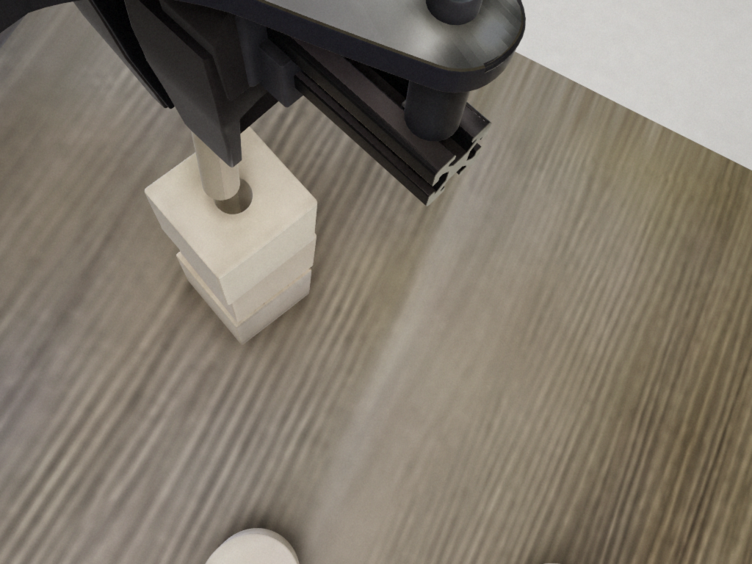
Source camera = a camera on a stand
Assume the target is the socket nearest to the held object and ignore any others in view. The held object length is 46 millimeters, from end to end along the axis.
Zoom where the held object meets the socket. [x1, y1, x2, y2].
[140, 140, 250, 250]
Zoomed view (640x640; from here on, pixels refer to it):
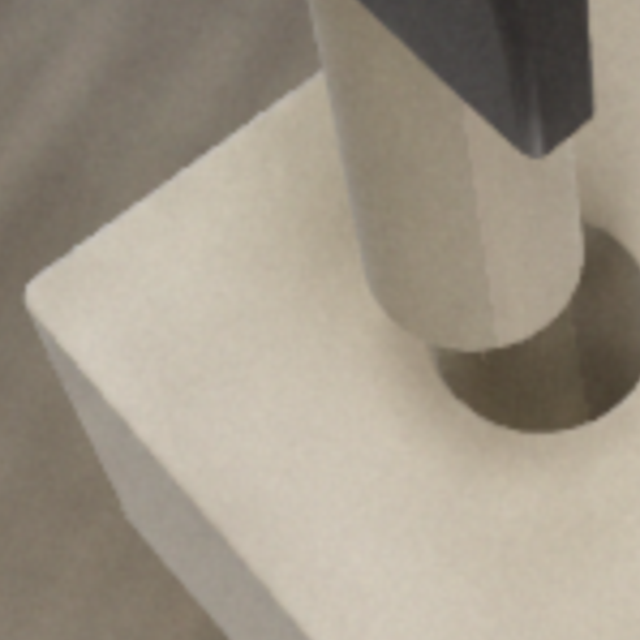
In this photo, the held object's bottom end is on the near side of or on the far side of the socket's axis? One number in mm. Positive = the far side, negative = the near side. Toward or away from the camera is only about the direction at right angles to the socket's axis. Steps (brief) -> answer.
Bottom at (474,260), socket at (543,321)
Gap along the axis ≈ 4.3 mm
Pushed straight in, it lands at (483,303)
Its miss has a component of 28.4 px to the far side
Scale that way ≈ 22.71 px/mm
Offset = 28.4 / 22.71 = 1.3 mm
=> 1.3
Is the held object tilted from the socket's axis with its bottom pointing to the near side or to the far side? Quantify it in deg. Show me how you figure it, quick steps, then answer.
Bottom at (474,260)
10 mm back along its center line: (453,129)
If it were straight, that would be at (450,151)
The difference has a component of 21.9 px to the far side
At about 24.39 px/mm, that's 21.9 / 24.39 = 0.9 mm
Its top leans asin(0.9 / 10) = 5° that way, so its bottom points to the near side
=> Near side, 5°
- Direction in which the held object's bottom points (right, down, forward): [-0.13, 0.37, 0.92]
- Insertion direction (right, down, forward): [-0.12, 0.28, 0.95]
